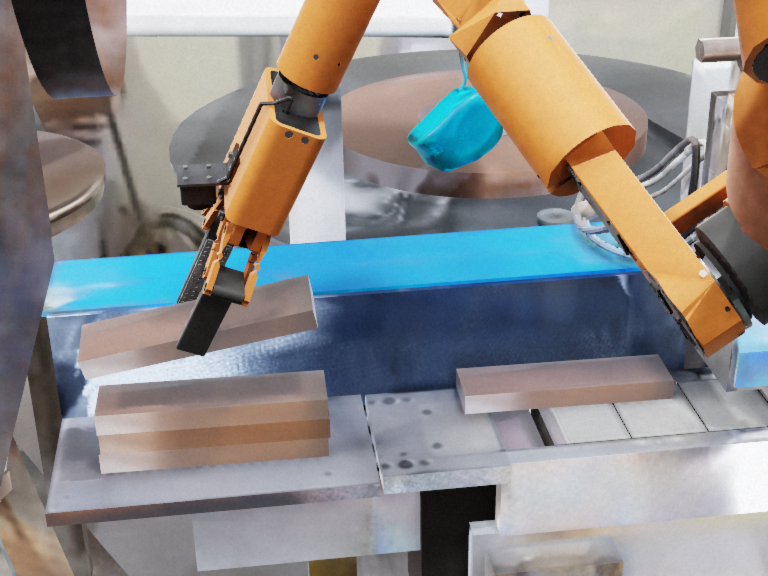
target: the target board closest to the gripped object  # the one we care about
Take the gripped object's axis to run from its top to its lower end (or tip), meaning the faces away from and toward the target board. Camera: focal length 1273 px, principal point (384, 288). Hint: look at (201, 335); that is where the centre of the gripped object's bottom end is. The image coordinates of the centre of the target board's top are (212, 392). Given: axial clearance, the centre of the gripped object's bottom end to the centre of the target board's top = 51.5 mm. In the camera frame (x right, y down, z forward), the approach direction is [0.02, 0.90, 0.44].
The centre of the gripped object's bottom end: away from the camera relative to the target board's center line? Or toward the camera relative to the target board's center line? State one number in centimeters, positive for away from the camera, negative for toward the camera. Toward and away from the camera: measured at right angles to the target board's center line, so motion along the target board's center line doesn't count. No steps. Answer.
-0.2
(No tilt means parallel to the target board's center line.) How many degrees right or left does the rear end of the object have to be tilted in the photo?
11° right.
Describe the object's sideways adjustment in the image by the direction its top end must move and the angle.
Right, 11°
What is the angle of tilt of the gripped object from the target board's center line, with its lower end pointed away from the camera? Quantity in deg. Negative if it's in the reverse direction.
9
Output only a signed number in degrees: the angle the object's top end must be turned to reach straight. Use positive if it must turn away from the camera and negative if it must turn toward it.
9
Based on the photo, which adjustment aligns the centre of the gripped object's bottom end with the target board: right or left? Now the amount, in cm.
right, 0.4 cm
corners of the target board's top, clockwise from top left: (99, 385), (324, 369), (328, 399), (93, 416)
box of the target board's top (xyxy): [93, 369, 328, 416]
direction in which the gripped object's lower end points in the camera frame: [0.17, 0.79, 0.59]
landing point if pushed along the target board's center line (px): (206, 394)
